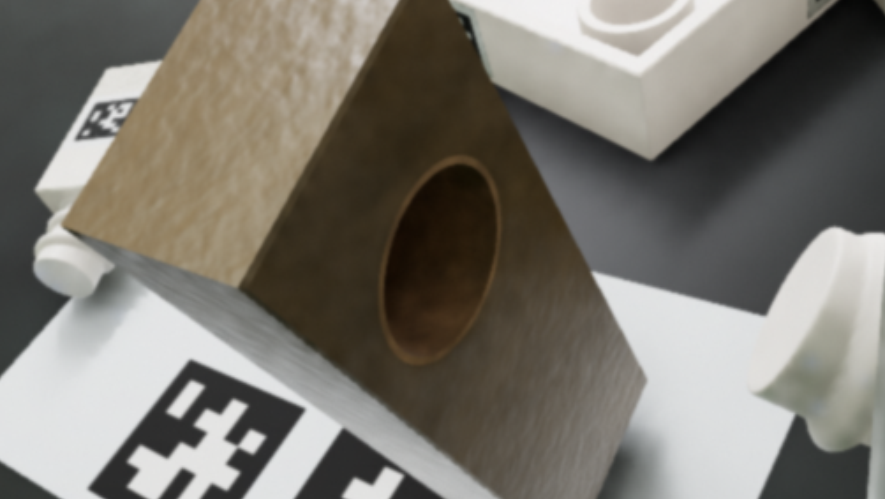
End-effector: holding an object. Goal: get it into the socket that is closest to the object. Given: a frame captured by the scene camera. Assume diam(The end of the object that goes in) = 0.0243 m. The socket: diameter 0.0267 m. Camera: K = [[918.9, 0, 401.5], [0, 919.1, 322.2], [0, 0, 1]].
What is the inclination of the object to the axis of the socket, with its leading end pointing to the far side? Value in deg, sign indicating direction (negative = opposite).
-24

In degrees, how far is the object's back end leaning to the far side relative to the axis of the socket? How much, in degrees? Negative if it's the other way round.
24

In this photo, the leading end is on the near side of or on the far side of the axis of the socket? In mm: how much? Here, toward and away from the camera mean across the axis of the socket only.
near side, 2 mm

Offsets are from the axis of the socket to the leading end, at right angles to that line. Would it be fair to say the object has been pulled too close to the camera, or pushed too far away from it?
pulled

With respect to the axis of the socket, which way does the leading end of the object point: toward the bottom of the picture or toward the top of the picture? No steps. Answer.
up

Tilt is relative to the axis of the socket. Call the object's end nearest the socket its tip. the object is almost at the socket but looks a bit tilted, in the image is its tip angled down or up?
its tip is angled up.

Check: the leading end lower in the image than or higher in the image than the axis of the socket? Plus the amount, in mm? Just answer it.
higher, 5 mm

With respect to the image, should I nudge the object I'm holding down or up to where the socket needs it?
down
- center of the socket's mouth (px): x=444, y=262
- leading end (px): x=790, y=310
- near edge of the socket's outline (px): x=389, y=249
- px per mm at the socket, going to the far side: 3.8
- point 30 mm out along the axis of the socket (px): x=654, y=321
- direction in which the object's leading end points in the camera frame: [-0.90, -0.41, 0.14]
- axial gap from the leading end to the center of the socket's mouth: 44 mm
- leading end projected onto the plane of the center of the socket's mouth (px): x=448, y=224
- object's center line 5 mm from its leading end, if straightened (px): x=839, y=323
